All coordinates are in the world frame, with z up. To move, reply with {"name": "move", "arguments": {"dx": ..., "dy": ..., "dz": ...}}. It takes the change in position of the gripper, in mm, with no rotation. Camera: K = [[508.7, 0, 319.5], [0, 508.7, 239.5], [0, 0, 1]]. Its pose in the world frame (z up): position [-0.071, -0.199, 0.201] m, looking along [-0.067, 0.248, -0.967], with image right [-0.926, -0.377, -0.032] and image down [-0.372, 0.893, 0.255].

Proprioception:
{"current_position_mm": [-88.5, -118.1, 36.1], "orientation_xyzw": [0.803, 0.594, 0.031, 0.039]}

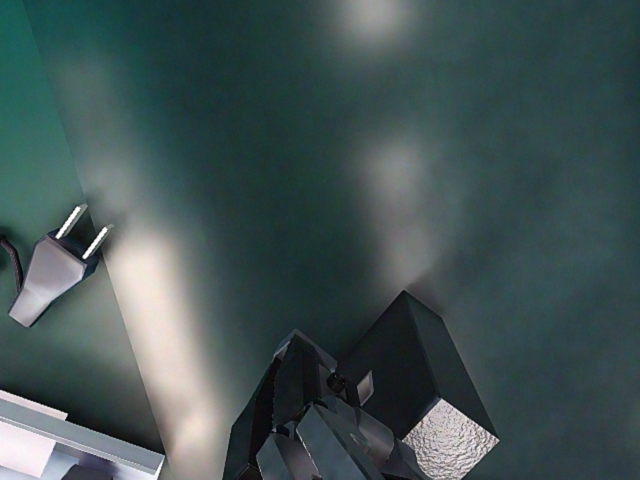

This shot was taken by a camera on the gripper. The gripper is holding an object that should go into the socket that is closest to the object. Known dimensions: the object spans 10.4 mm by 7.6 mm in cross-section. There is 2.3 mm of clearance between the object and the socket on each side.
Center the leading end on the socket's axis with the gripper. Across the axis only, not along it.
{"name": "move", "arguments": {"dx": 0.2, "dy": 0.9, "dz": -1.4}}

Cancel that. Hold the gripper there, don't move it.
{"name": "move", "arguments": {"dx": 0.0, "dy": 0.0, "dz": 0.0}}
